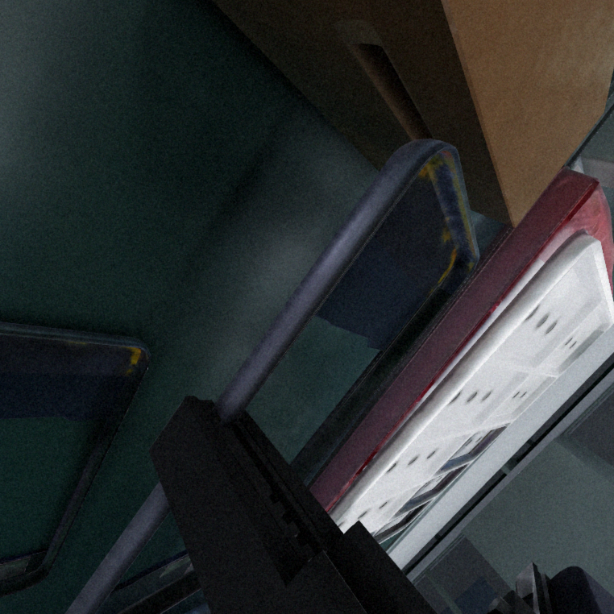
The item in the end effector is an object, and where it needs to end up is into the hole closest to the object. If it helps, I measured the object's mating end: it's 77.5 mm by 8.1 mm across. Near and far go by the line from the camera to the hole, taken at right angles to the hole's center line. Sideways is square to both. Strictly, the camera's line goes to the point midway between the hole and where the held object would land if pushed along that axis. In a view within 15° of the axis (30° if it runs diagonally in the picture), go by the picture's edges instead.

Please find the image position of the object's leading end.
x=460, y=210
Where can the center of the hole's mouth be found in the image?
x=424, y=143
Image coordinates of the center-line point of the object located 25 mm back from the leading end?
x=403, y=284
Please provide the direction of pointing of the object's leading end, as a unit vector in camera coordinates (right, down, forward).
[0.57, -0.81, -0.17]
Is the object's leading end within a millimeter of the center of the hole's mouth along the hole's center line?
no
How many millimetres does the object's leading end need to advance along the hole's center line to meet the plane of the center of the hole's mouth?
10.8 mm
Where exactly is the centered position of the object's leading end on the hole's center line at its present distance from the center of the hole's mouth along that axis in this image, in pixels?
x=401, y=179
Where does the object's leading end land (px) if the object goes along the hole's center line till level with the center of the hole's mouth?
x=485, y=174
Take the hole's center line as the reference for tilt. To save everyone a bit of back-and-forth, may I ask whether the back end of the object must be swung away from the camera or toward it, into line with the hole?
Away
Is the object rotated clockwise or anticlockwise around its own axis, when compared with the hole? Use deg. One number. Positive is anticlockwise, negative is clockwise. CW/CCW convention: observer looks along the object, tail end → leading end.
0
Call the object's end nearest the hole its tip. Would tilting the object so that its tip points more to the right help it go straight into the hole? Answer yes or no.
no
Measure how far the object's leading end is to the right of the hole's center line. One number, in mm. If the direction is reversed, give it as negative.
+18.2
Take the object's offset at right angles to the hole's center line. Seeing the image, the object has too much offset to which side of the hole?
The right
